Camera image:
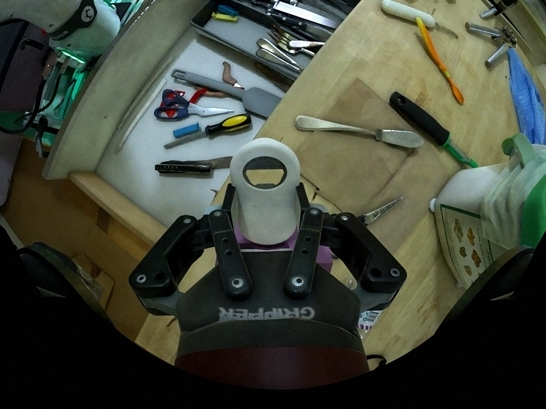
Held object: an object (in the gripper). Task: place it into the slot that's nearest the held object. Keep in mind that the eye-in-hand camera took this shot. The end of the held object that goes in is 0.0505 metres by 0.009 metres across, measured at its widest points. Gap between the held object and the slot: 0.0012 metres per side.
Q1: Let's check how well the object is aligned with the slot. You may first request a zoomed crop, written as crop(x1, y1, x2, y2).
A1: crop(130, 80, 330, 280)
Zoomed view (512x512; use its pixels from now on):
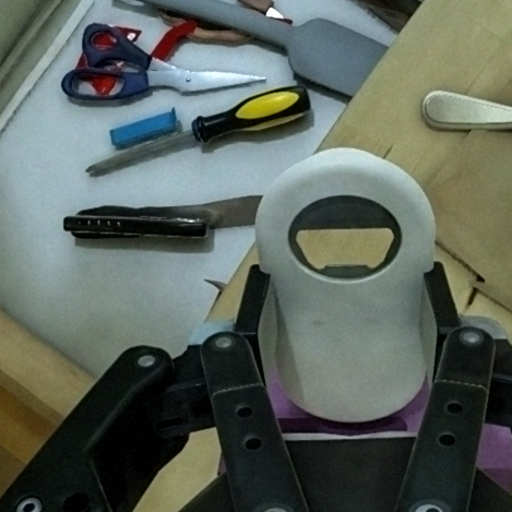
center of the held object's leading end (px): (353, 417)
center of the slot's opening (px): (334, 429)
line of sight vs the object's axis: 39°

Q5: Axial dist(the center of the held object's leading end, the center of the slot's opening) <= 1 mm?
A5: yes
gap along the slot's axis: 0.4 mm
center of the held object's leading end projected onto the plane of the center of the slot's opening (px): (353, 418)

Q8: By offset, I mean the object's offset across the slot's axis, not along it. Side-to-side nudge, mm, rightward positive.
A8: -7.2 mm

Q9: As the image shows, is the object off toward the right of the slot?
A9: Yes

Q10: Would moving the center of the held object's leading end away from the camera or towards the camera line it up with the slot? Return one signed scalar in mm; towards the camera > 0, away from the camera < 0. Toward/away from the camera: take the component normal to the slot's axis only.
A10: 4.8

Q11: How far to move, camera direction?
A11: 4.8 mm toward the camera.

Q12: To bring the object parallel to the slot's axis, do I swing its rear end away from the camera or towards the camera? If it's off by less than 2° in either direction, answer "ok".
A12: away

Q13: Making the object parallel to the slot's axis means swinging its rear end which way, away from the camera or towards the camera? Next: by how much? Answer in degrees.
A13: away, 3°
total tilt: 3°
